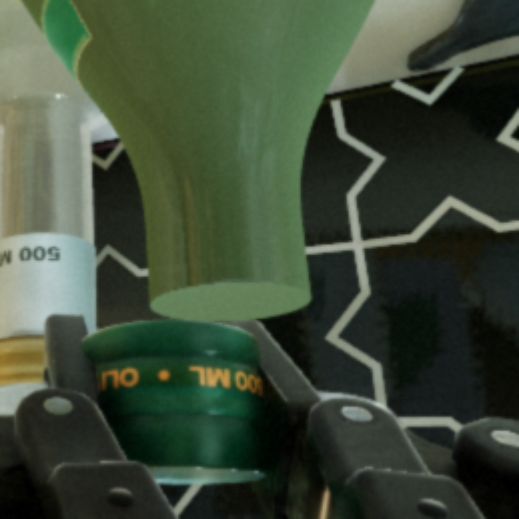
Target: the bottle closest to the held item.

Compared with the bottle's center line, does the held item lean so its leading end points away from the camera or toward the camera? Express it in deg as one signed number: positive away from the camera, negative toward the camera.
2

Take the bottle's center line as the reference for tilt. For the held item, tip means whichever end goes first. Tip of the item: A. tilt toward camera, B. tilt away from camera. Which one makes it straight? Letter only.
A

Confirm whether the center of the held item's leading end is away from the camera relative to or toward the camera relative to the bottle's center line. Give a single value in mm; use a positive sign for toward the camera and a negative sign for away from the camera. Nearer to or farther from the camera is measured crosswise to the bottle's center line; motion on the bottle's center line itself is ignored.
-13

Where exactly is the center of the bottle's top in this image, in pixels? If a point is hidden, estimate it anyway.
(228, 303)

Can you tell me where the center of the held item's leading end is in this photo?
(166, 340)

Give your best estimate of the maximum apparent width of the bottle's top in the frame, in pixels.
163 px

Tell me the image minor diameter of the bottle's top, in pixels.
39 px

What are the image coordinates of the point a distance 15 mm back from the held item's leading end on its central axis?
(171, 426)

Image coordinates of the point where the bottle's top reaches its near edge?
(230, 282)

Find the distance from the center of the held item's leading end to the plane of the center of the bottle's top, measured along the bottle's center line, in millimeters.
3 mm

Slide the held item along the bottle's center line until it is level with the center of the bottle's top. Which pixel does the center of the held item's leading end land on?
(165, 323)
